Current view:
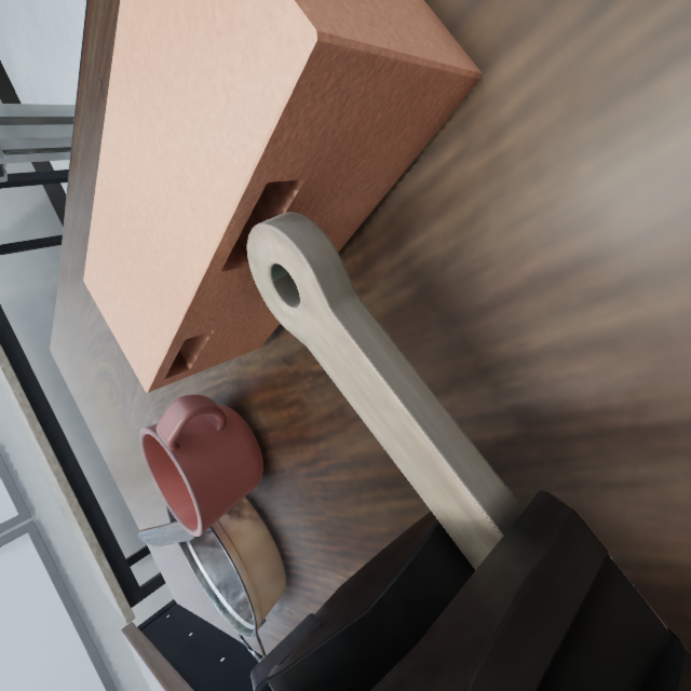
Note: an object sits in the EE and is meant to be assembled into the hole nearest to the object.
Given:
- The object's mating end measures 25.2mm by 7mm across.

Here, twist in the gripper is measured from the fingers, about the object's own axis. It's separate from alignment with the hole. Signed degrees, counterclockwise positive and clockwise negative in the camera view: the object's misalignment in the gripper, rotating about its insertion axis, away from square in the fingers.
-3°
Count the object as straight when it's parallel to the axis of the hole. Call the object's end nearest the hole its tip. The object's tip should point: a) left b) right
b
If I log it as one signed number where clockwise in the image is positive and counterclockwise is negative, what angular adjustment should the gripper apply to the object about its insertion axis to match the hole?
15°
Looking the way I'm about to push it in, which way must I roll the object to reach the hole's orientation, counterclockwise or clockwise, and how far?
Clockwise, 15°.
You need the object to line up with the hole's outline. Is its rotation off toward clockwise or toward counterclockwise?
It's off toward counterclockwise.
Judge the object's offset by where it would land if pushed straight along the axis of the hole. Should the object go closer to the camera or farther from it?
Farther
